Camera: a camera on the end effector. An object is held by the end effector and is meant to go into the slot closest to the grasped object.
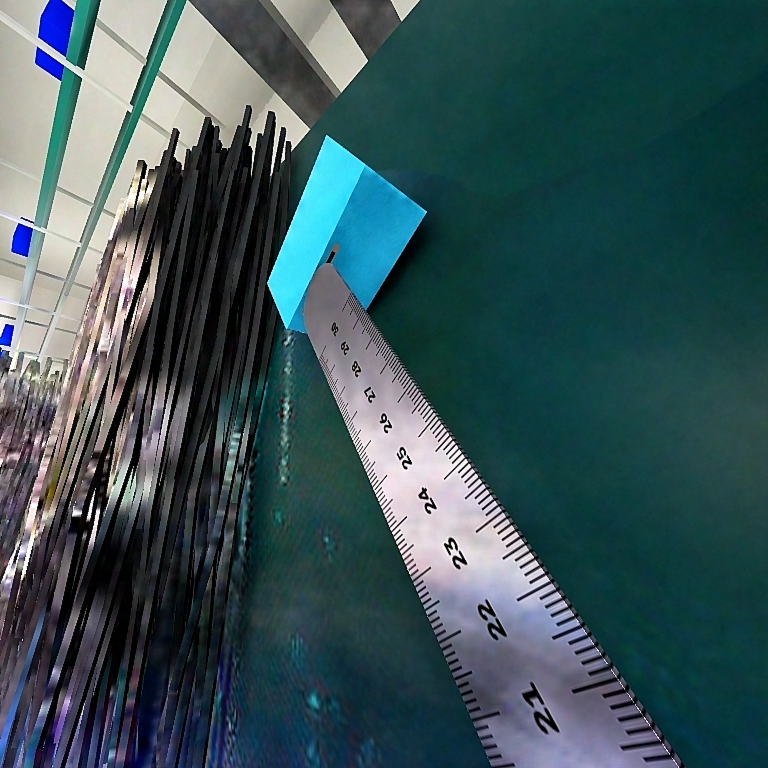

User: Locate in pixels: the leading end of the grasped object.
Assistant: (310, 283)

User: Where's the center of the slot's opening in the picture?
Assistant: (319, 281)

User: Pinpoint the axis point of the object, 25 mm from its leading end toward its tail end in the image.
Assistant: (329, 317)

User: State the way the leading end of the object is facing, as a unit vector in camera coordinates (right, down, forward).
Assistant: [-0.40, -0.67, 0.62]

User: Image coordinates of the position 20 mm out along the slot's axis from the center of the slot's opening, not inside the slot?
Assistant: (335, 308)

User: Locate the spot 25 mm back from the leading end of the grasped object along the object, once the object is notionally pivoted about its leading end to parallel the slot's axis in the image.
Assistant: (332, 321)

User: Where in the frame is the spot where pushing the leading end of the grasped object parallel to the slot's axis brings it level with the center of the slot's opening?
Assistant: (304, 273)

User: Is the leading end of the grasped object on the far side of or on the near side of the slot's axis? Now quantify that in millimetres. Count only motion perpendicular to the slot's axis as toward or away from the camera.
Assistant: 7 mm to the near side

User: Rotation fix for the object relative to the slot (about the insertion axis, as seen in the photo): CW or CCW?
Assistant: CW

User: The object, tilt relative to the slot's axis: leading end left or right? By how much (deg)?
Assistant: 1° right

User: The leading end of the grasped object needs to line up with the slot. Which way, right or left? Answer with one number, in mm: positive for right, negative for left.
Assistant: 3

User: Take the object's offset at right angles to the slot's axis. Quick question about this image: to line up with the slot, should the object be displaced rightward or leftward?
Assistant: It should be displaced rightward.

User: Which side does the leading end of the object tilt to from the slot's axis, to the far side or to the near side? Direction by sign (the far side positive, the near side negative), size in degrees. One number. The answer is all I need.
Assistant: 5

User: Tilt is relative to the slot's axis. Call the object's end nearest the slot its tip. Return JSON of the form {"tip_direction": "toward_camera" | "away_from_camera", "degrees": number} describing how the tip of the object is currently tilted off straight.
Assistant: {"tip_direction": "away_from_camera", "degrees": 5}
